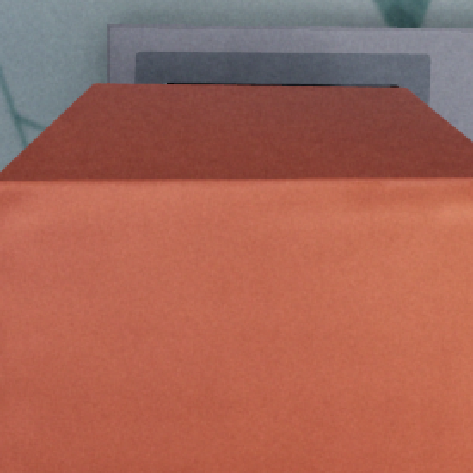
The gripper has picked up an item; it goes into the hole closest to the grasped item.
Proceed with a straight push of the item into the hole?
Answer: Not yet. Tilt the item's tail end 7.0° toward the top of the picture, pivoting on its leading end. Shift the item 10 mm to the right and 5 mm toward the bottom of the picture. Then slide it straight in.
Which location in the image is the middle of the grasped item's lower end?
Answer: x=240, y=249
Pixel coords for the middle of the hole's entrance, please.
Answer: x=274, y=213
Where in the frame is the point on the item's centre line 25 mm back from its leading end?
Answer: x=241, y=302
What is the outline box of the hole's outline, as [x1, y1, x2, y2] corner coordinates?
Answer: [153, 82, 400, 340]
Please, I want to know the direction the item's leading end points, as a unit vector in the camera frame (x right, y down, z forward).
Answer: [0.01, -0.21, 0.98]
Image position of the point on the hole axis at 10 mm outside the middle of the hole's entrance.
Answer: x=276, y=221
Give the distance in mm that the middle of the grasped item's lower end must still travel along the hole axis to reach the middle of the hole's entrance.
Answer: Can't tell exactly from nearly end-on: about 51 to 74 mm. A side view would help.
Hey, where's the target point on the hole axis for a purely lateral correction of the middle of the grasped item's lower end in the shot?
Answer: x=288, y=272
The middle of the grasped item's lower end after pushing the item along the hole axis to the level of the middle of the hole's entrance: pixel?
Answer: x=239, y=195
